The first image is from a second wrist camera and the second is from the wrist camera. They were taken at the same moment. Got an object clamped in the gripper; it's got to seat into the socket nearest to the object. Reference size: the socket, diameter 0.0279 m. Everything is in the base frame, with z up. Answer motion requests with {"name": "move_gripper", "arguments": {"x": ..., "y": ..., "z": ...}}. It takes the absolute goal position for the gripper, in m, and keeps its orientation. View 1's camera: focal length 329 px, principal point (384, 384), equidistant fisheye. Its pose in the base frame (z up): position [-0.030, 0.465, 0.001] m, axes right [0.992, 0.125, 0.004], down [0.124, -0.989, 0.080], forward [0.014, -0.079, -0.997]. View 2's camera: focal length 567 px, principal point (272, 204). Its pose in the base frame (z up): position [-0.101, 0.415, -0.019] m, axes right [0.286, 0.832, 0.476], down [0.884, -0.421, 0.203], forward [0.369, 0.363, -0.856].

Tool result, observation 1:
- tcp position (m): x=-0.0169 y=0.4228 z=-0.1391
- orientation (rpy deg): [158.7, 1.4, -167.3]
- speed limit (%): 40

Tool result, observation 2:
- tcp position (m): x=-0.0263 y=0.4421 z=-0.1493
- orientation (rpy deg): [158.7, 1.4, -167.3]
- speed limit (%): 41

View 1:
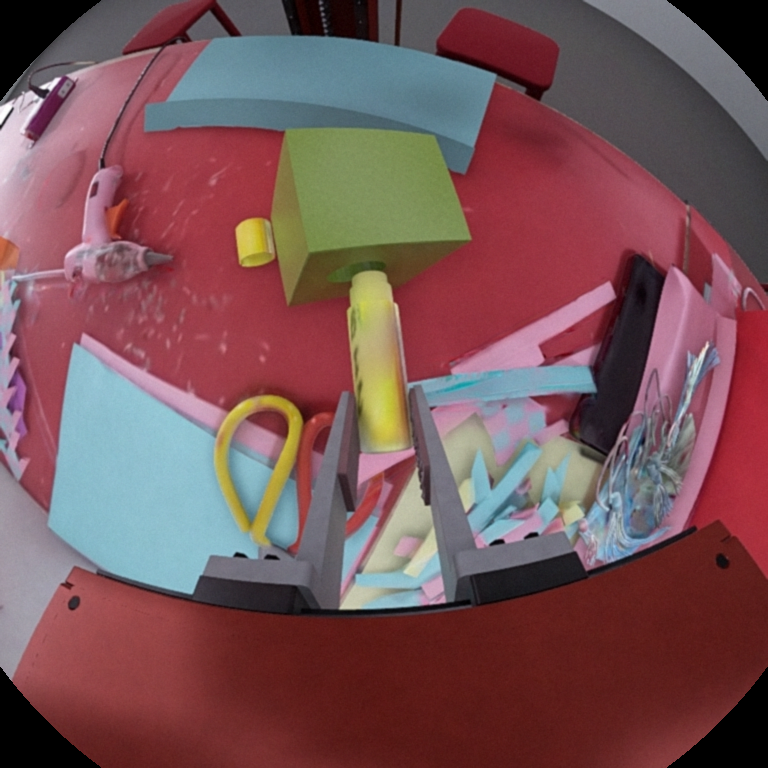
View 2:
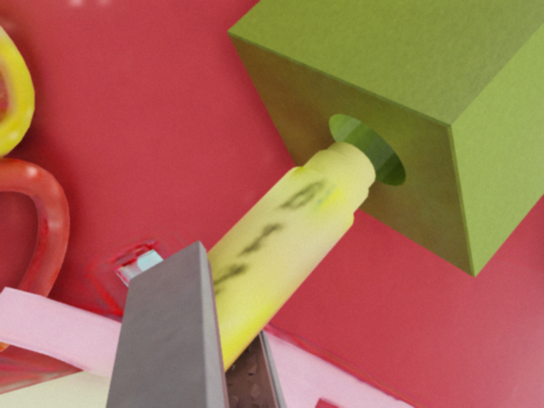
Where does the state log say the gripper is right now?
x=-0.0263 y=0.4421 z=-0.1493

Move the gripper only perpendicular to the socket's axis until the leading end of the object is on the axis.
{"name": "move_gripper", "arguments": {"x": -0.0311, "y": 0.4403, "z": -0.1403}}

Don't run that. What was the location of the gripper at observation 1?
x=-0.0169 y=0.4228 z=-0.1391
